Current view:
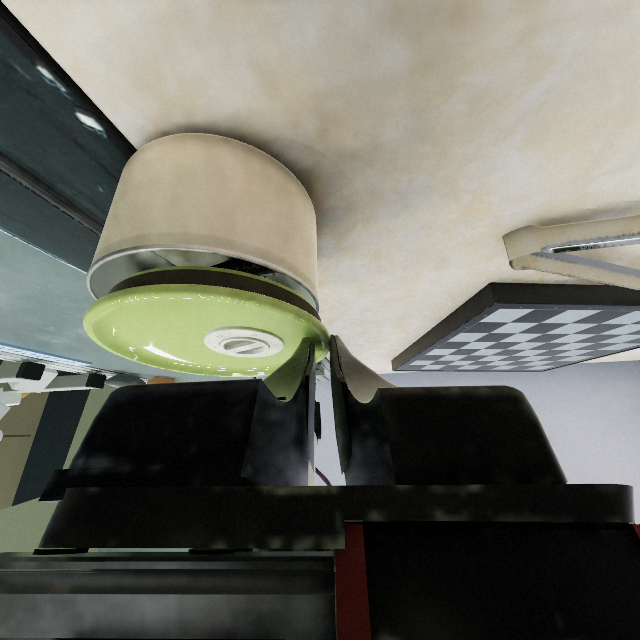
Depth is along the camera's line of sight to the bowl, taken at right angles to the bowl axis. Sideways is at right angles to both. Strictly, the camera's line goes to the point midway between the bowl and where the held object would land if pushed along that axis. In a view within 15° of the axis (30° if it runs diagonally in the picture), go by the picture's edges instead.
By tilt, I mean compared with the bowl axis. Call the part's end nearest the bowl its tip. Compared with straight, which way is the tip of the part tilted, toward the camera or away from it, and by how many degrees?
Away from the camera, 4°
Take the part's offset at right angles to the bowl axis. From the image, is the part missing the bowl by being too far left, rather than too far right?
No
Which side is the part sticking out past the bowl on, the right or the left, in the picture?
right
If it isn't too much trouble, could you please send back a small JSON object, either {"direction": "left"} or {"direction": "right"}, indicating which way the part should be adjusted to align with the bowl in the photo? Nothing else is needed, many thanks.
{"direction": "left"}
